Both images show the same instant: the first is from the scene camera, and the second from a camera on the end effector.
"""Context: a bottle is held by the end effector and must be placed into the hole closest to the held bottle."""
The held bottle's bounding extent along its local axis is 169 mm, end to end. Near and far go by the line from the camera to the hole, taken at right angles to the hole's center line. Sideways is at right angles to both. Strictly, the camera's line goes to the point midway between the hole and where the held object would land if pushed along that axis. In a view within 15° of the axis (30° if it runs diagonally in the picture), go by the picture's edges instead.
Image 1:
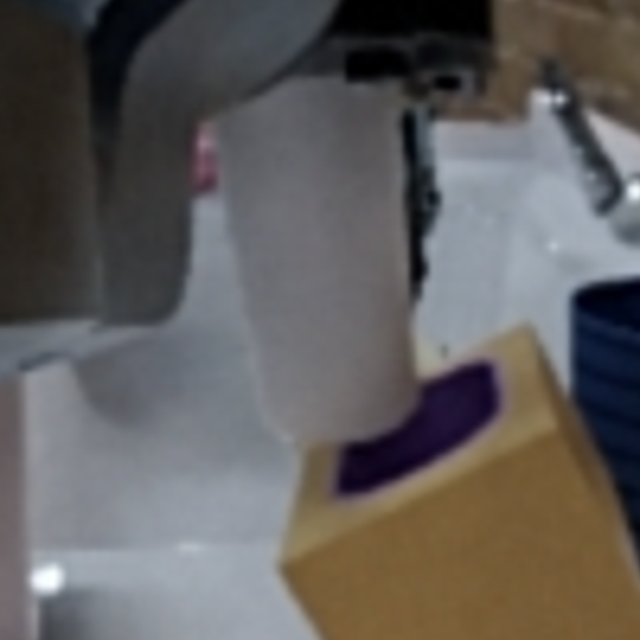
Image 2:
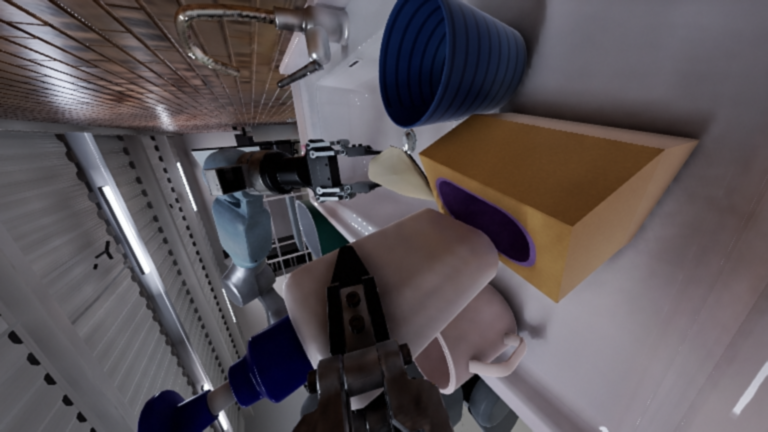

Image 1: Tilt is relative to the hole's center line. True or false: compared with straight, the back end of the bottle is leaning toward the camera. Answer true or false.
true
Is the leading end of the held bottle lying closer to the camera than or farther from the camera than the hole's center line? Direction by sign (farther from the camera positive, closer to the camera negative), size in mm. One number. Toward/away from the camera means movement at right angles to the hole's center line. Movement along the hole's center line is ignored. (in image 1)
9.8
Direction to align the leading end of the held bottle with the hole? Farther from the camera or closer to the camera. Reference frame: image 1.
Closer
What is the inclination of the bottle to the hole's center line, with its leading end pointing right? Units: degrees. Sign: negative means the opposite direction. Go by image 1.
-19
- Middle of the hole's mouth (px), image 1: (418, 423)
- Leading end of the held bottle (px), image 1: (342, 388)
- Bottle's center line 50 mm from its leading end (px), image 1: (318, 207)
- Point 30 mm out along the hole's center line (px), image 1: (363, 322)
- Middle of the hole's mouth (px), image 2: (477, 218)
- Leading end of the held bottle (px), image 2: (455, 239)
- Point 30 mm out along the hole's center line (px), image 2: (441, 246)
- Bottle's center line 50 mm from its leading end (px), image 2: (402, 275)
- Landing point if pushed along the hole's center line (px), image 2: (472, 226)
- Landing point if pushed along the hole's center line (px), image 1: (370, 439)
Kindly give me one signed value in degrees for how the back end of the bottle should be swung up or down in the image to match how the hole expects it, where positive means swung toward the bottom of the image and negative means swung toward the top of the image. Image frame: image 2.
+3°
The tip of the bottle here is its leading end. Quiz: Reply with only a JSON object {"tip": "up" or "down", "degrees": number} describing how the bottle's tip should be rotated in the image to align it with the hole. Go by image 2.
{"tip": "up", "degrees": 3}
